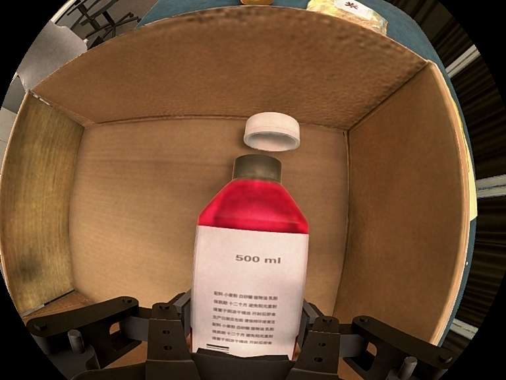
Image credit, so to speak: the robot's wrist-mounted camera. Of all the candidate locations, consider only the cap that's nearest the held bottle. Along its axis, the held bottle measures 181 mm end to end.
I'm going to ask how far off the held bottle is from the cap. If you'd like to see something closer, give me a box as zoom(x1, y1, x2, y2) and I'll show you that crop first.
zoom(140, 70, 390, 320)
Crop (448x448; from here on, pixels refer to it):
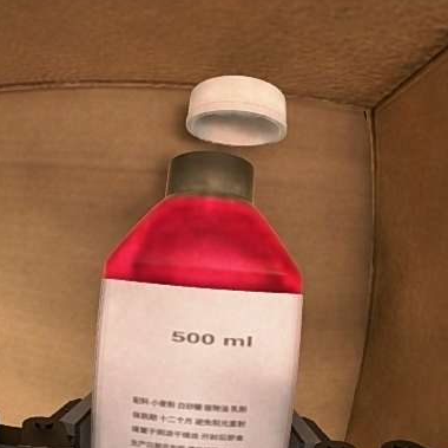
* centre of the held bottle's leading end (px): (211, 170)
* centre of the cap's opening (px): (236, 131)
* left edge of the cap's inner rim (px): (191, 127)
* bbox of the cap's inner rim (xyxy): [192, 112, 281, 145]
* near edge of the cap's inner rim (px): (239, 112)
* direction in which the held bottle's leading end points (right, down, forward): [0.08, -0.96, 0.27]
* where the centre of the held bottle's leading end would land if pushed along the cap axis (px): (215, 130)
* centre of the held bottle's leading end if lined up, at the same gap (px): (233, 171)
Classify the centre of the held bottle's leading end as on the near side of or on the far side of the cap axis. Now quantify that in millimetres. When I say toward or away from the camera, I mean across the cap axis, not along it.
far side, 1.4 mm
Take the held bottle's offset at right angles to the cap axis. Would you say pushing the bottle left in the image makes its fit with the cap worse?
Yes
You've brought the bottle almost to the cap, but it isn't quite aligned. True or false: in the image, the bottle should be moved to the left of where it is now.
False
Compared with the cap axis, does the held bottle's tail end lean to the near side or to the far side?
near side
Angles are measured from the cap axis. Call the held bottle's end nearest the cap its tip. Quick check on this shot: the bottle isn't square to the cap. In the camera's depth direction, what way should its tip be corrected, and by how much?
Toward the camera, 9.7°
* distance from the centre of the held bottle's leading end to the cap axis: 8.9 mm
